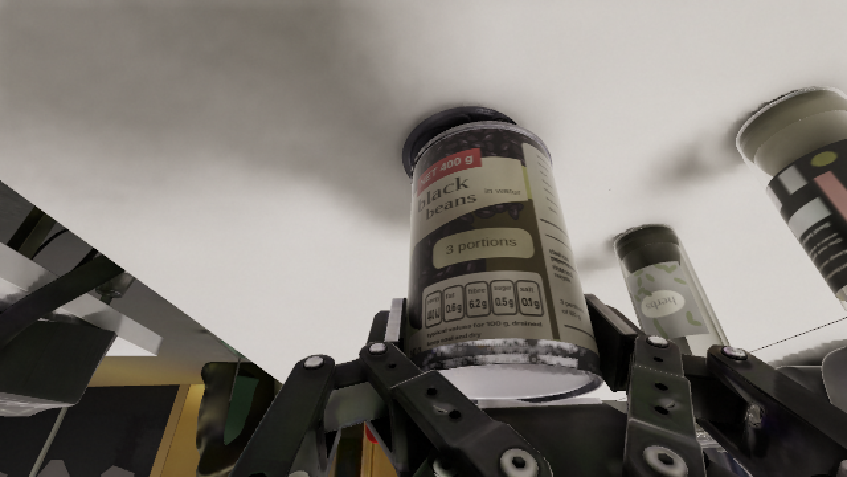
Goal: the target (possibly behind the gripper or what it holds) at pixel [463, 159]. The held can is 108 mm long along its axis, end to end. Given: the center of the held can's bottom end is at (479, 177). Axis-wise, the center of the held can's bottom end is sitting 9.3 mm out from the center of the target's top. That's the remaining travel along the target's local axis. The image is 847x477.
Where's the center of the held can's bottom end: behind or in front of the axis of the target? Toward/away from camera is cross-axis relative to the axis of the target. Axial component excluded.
Behind
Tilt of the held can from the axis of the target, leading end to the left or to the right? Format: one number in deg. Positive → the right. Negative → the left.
+1
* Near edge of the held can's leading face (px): (475, 121)
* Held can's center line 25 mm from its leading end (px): (483, 213)
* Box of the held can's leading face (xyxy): [411, 120, 551, 218]
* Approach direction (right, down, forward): [-0.01, -0.84, 0.55]
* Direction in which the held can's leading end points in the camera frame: [0.01, -0.83, 0.55]
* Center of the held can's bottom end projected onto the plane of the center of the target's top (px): (478, 164)
